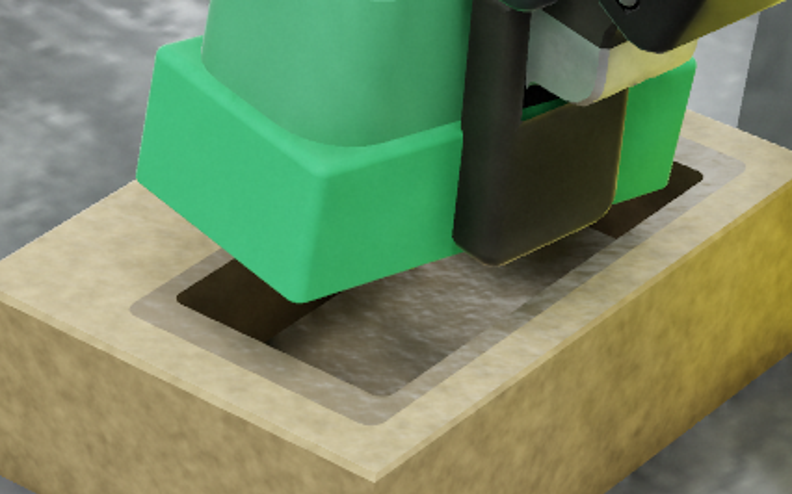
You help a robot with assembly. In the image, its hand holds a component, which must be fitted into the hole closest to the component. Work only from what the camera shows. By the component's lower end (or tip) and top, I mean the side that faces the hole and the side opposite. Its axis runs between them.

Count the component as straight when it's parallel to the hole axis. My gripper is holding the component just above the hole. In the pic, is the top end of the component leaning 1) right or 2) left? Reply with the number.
1

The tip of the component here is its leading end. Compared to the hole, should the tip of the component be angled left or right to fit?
Right.

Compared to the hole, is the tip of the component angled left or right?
Left.

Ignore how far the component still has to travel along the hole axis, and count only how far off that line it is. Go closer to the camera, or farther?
Farther.

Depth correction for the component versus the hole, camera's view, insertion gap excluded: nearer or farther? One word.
farther

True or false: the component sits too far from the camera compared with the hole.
False

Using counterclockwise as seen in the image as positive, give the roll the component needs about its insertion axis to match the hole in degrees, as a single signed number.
9

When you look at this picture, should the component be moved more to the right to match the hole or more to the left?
right

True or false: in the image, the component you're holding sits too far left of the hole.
True

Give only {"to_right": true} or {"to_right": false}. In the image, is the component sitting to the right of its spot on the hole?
{"to_right": false}
